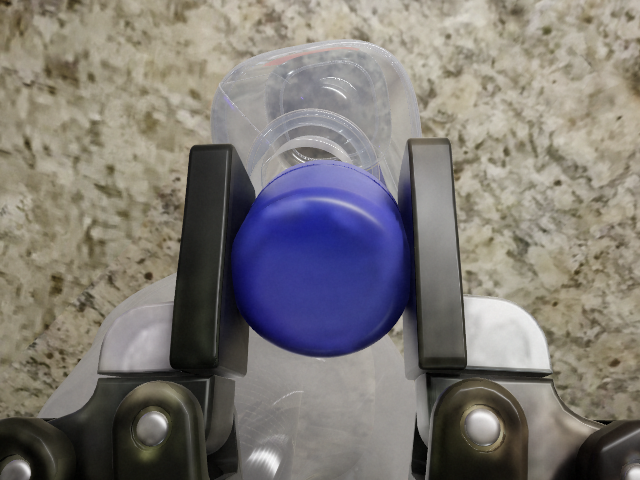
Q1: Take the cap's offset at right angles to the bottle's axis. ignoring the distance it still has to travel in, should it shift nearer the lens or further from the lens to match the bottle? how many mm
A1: nearer the lens, 4.9 mm

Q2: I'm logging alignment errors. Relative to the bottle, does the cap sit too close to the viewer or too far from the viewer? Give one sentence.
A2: It sits too far from the viewer.

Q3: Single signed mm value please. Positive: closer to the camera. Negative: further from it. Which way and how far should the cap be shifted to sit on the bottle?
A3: 4.9

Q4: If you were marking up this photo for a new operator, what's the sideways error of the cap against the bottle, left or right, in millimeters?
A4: Right, 5.2 mm

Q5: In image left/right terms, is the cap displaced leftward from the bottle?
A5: No
